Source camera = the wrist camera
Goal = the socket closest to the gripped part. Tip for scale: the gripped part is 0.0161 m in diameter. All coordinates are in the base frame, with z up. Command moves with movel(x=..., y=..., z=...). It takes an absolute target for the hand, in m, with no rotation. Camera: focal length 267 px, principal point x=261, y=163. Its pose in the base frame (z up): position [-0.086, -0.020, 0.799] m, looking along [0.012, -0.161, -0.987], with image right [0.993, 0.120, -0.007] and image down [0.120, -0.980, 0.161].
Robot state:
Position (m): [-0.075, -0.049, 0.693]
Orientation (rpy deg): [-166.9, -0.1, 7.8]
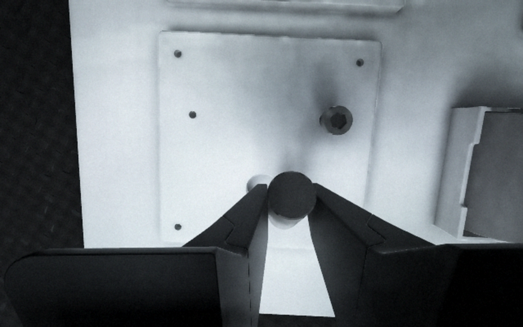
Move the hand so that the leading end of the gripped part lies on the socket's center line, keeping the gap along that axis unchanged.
movel(x=-0.087, y=-0.041, z=0.693)

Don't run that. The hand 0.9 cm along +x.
movel(x=-0.066, y=-0.049, z=0.693)
